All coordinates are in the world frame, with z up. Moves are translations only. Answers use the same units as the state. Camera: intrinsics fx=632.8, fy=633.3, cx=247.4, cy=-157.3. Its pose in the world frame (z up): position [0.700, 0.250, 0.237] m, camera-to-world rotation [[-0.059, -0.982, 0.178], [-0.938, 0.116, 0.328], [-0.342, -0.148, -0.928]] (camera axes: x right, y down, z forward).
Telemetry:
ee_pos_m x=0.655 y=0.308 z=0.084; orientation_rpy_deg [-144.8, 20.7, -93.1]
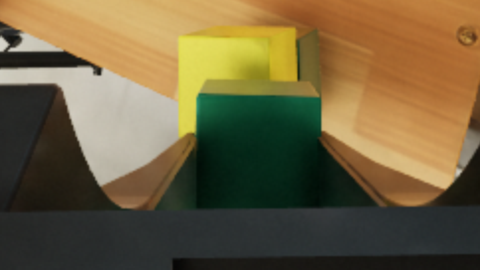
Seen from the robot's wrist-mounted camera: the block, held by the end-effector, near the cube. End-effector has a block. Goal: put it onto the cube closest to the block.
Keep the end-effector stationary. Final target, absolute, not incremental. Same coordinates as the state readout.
x=0.655 y=0.308 z=0.084

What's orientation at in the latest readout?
[-144.8, 20.7, -93.1]
